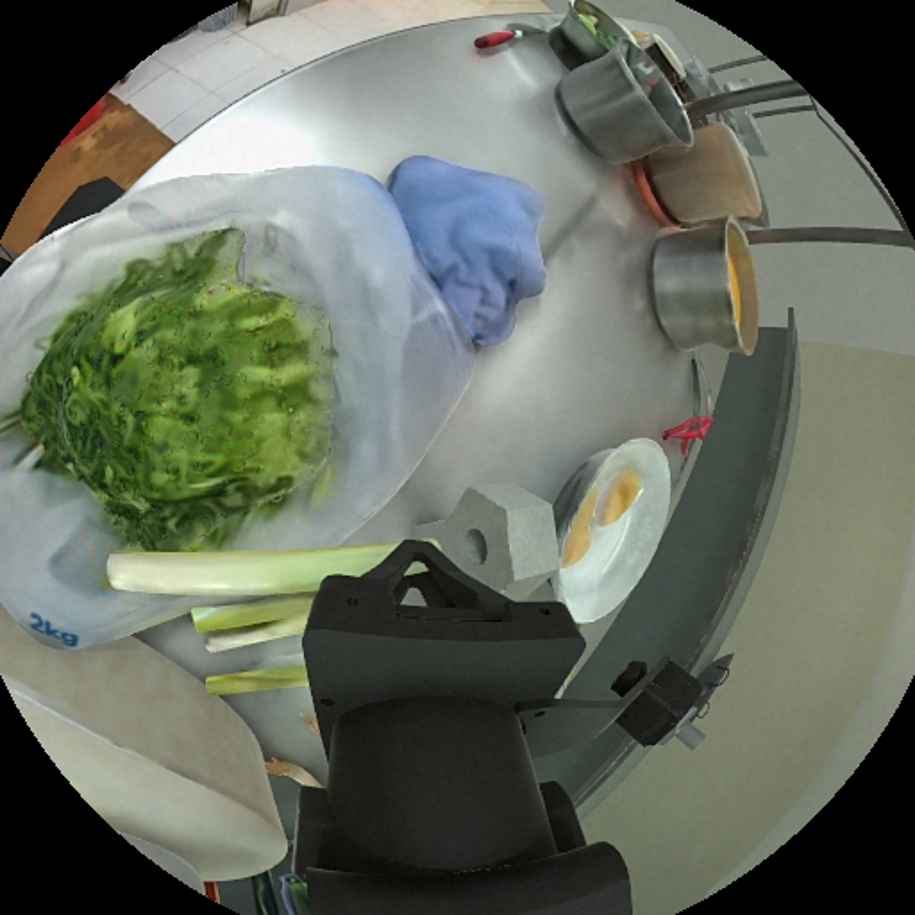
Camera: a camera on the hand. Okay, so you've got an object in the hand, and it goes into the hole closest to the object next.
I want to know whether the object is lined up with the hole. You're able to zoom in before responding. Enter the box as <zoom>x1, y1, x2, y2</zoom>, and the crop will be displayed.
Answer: <zoom>290, 460, 510, 680</zoom>
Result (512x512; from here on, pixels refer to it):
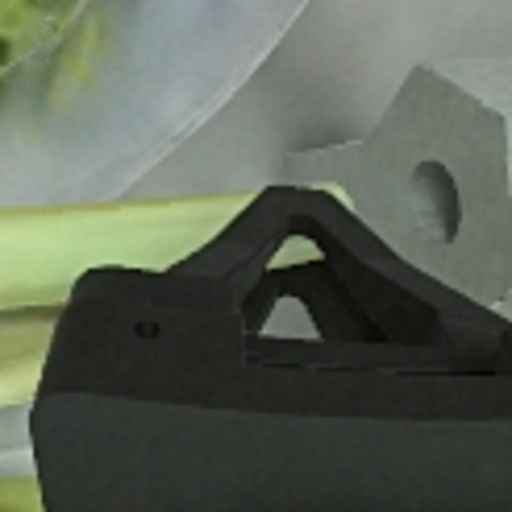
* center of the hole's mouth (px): (433, 203)
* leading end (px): (344, 218)
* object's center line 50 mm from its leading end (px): (125, 242)
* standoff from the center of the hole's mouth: 23 mm
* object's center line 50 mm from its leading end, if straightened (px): (126, 242)
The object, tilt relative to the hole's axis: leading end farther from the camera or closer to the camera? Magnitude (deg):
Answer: closer, 2 degrees
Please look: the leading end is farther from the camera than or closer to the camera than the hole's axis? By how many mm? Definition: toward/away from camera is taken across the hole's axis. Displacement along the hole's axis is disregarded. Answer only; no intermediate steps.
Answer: farther, 2 mm
